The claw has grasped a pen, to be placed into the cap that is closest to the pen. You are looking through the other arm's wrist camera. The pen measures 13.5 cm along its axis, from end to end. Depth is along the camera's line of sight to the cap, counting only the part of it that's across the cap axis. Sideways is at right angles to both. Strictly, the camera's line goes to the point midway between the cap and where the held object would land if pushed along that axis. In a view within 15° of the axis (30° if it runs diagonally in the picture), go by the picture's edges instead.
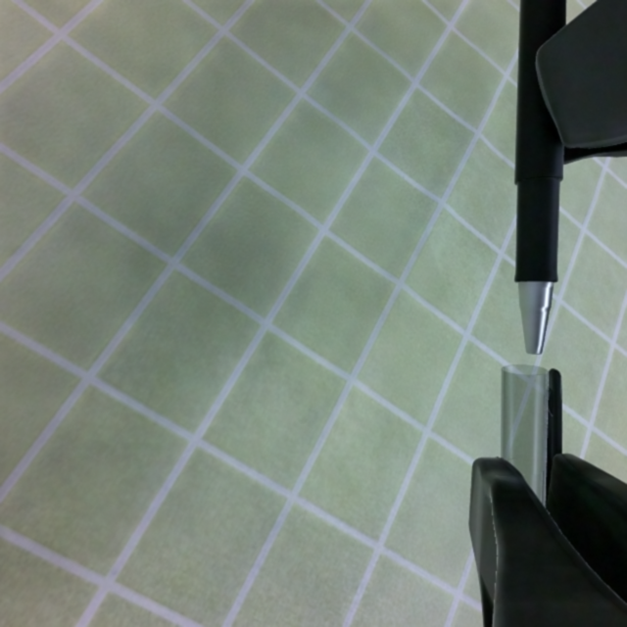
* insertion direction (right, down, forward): [0.04, 0.99, 0.13]
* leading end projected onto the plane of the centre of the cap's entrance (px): (533, 374)
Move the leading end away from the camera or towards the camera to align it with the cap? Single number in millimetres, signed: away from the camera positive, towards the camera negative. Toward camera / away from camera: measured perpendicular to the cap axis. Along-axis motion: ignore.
4.1
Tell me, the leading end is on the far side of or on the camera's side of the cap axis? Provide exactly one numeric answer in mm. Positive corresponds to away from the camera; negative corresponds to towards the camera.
-4.1
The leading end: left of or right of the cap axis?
right
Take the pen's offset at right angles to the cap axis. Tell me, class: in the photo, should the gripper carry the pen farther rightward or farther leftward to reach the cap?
It should carry it farther leftward.
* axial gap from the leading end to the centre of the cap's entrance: 4.6 mm
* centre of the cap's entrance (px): (524, 369)
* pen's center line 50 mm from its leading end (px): (540, 119)
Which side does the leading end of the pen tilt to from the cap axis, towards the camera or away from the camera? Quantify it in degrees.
towards, 6°
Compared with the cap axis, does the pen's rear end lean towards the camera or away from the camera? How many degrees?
away, 6°
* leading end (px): (533, 353)
